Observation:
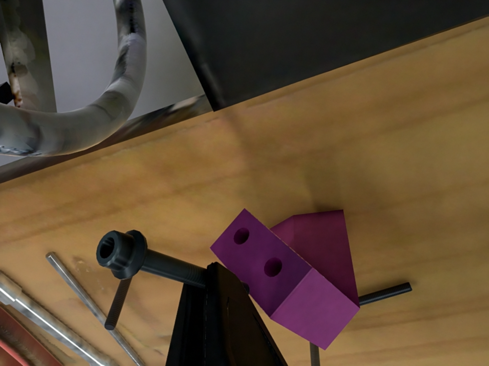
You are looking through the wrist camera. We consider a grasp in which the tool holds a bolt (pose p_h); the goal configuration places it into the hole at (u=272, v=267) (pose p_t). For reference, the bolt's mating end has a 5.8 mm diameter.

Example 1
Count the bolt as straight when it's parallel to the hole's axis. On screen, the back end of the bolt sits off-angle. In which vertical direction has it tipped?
Down
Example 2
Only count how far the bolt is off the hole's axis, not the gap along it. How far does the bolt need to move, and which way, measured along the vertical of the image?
12 mm toward the top
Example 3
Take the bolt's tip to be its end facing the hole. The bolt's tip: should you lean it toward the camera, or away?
toward
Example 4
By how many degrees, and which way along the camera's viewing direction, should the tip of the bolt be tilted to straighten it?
4° toward the camera
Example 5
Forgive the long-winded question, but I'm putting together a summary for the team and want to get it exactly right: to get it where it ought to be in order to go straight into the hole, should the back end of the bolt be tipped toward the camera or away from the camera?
Away
